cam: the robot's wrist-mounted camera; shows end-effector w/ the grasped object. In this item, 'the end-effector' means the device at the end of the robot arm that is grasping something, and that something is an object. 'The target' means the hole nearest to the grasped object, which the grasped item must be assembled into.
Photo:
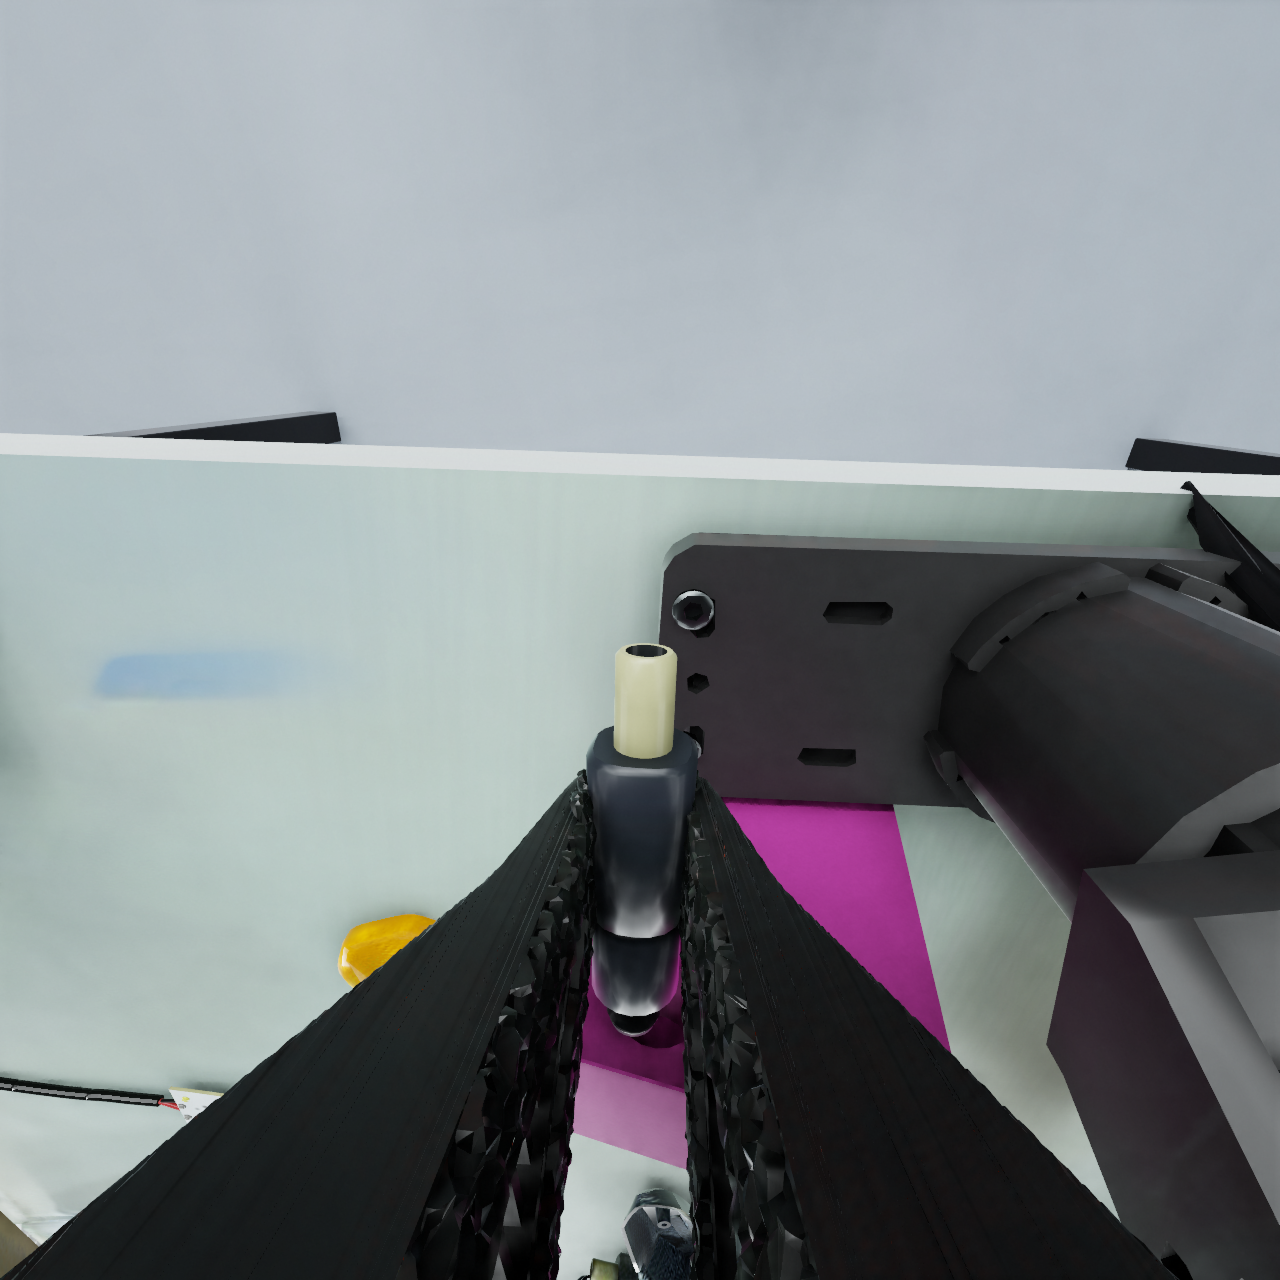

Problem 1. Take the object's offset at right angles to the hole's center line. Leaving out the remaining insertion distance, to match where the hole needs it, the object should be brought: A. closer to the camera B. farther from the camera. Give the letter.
B

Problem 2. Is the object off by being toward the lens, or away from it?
Toward the lens, 5 mm.

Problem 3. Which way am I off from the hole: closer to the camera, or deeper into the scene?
Closer to the camera.

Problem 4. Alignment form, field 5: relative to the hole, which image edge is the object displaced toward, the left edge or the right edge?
Left edge

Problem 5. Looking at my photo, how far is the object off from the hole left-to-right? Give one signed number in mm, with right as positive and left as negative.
-4 mm

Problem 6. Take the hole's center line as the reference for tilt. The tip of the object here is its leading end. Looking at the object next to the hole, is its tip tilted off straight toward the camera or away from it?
Its tip is tilted off toward the camera.

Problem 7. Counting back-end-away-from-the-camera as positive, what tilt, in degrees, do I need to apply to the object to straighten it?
-9 degrees
